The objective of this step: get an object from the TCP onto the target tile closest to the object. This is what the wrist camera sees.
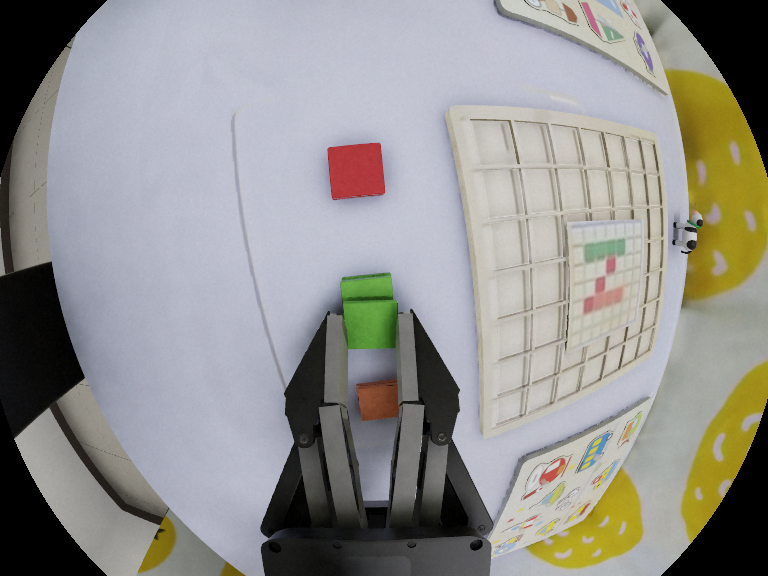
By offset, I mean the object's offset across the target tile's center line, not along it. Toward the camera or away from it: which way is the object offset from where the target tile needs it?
Away

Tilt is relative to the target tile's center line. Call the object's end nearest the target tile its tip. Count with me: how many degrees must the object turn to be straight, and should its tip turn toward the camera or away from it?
6 degrees, away from the camera.

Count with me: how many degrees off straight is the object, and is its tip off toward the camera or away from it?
6 degrees, toward the camera.

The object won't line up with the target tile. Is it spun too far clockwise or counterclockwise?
It's spun 4° too far clockwise.

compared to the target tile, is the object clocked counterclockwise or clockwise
clockwise

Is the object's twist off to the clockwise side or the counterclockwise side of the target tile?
clockwise
